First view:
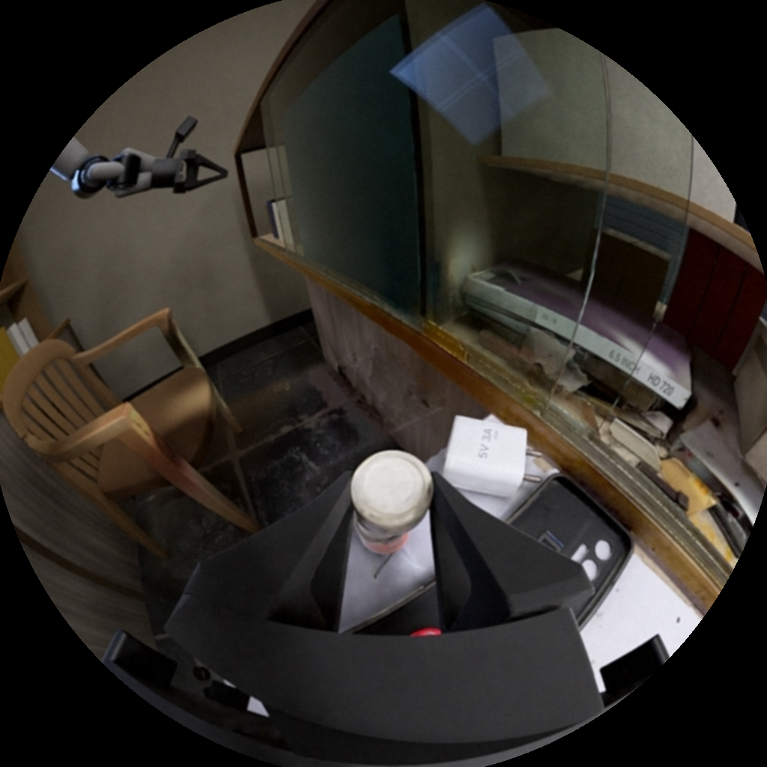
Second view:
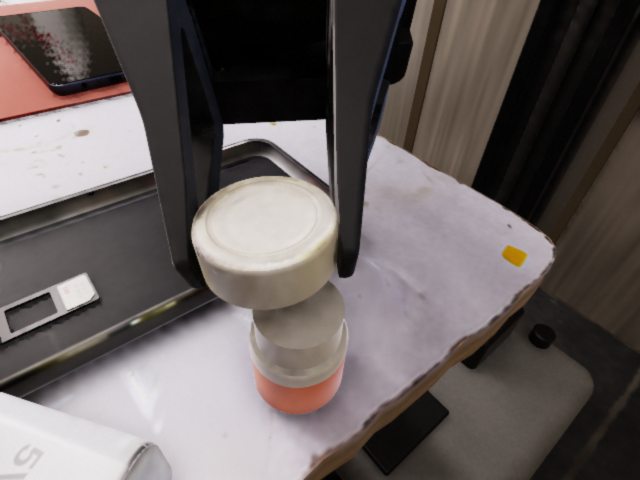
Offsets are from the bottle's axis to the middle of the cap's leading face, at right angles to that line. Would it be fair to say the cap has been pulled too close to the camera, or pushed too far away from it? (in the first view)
pulled
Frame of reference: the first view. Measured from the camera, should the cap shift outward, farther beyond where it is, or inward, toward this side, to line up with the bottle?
Outward
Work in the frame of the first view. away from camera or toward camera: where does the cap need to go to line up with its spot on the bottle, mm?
away from camera, 3.9 mm
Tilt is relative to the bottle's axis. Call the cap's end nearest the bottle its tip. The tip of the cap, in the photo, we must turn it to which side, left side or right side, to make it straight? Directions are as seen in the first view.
right
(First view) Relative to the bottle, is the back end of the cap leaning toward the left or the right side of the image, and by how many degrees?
Toward the right side, 3 degrees
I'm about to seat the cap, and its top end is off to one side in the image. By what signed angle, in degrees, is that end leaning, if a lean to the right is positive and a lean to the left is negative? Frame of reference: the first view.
3°
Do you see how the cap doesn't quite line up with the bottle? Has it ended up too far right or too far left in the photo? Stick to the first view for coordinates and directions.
It's ended up too far right.
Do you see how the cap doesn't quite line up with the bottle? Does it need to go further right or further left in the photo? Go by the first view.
It needs to go further left.
